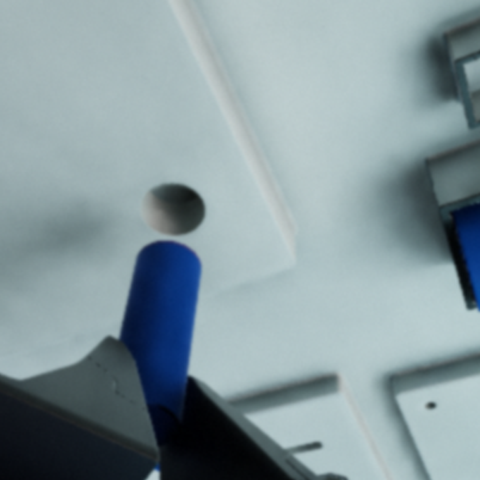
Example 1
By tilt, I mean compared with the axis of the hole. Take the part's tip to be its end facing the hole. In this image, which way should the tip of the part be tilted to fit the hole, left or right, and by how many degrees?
Left, 3.2 degrees
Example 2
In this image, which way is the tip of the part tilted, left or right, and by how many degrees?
Right, 3.2 degrees
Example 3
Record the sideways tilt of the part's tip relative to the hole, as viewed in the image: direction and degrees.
Right, 3.2°
